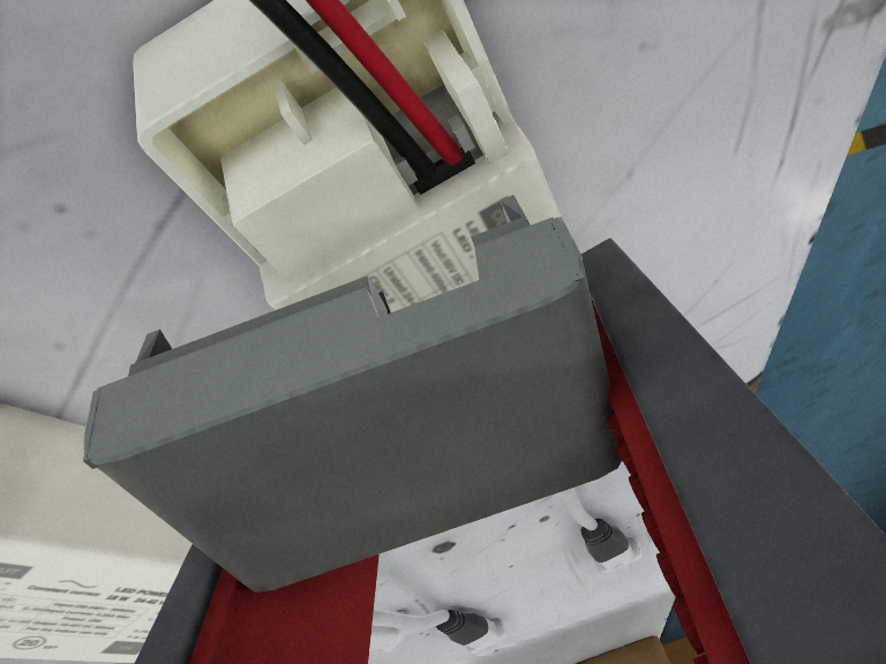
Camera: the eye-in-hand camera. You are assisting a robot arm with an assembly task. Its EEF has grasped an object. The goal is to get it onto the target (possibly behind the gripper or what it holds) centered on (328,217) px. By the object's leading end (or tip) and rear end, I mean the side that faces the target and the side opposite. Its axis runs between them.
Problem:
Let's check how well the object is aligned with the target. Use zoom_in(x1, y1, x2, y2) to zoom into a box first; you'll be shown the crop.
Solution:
zoom_in(130, 30, 680, 580)
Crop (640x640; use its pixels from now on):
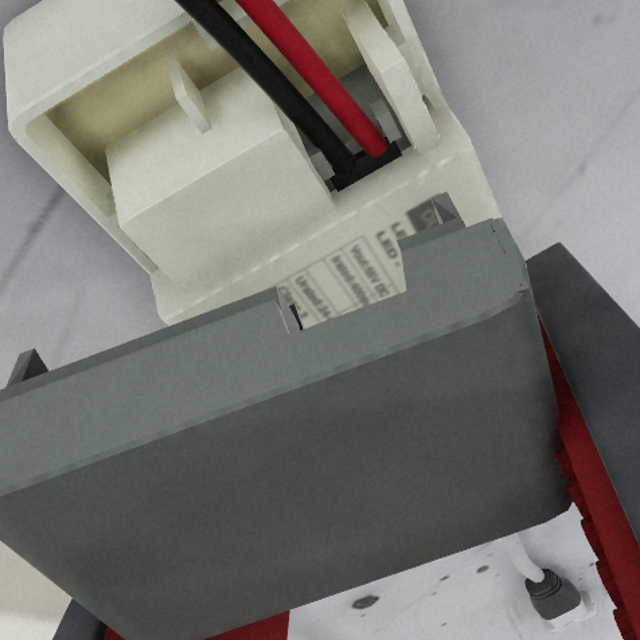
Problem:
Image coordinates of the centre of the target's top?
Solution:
(230, 218)
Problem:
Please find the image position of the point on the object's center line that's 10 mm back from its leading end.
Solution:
(294, 445)
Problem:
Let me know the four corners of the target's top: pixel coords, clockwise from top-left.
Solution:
(114, 227), (282, 126), (337, 209), (185, 297)
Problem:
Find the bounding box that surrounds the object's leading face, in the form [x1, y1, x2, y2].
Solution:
[18, 185, 497, 491]
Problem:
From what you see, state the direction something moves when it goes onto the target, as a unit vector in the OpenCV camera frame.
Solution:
[-0.30, -0.71, 0.63]
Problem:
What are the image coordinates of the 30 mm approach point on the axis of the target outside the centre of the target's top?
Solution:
(302, 438)
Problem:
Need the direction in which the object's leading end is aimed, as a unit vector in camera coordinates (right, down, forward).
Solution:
[-0.19, -0.69, 0.70]
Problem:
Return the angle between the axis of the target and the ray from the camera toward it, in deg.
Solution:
39
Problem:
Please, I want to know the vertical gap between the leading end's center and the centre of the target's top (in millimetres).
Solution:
22.9
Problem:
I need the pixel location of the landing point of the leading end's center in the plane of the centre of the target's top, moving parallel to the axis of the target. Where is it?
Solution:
(226, 199)
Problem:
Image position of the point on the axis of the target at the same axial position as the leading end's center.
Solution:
(282, 376)
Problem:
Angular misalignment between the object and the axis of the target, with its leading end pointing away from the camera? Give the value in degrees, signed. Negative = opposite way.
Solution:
+5
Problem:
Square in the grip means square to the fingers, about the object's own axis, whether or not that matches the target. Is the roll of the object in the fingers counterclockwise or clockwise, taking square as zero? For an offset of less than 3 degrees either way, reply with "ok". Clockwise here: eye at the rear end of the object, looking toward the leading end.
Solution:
Clockwise
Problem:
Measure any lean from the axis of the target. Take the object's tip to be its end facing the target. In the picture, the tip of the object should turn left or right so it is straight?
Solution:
left
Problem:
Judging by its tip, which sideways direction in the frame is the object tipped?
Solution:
Right
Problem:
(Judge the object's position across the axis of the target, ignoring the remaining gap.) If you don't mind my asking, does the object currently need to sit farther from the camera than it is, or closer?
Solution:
farther
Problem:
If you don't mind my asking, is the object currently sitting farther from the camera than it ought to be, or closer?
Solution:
closer
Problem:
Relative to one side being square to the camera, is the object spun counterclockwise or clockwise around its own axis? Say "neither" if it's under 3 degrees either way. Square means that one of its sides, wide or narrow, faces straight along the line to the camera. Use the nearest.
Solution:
Counterclockwise
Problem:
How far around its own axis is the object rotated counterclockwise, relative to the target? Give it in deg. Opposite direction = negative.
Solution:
-8
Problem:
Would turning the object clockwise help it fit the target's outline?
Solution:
No.
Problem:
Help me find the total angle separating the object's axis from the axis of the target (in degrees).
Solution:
8
